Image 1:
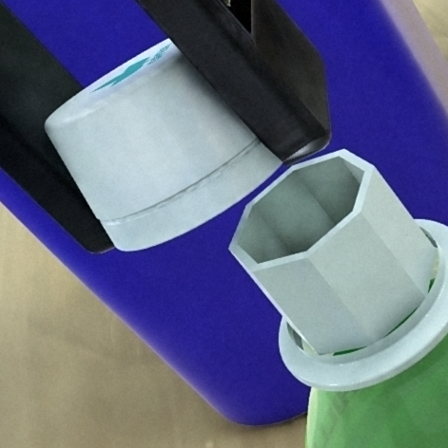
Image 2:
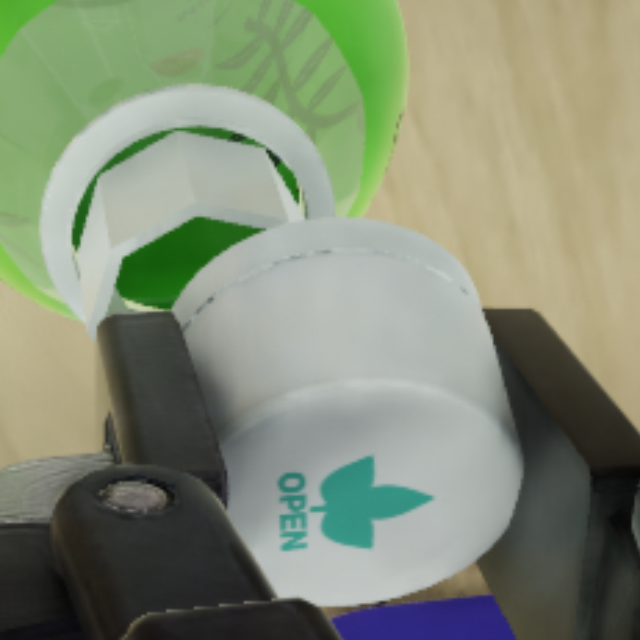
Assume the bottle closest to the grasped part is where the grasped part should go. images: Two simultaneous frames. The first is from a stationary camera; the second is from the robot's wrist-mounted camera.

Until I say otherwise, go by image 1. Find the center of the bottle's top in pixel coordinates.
(300, 207)

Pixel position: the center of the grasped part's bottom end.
(204, 193)

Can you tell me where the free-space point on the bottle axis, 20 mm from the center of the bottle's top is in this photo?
(221, 105)

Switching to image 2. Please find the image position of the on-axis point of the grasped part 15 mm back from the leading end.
(343, 456)

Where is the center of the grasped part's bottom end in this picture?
(320, 336)

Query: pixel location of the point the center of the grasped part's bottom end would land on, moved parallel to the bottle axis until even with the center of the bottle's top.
(301, 283)

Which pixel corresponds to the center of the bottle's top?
(208, 312)

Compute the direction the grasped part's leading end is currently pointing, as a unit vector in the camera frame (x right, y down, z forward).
[-0.01, -0.71, 0.70]

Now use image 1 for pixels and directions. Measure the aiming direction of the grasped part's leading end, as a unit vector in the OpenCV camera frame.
[0.52, 0.85, 0.03]

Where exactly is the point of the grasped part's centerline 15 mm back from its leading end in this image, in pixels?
(150, 104)

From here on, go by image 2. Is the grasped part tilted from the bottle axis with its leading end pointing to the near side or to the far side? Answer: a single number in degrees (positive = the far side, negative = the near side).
-13

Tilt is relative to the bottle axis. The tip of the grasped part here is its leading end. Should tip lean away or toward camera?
away

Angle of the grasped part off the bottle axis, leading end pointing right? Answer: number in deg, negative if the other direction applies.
5

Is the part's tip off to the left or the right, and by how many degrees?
The right, 5°

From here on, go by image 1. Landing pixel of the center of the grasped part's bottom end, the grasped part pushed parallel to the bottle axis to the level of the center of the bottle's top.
(245, 245)

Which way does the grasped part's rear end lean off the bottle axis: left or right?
right

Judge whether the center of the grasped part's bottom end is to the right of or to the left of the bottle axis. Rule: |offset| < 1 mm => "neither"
left

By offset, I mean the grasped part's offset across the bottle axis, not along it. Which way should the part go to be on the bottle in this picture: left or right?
right
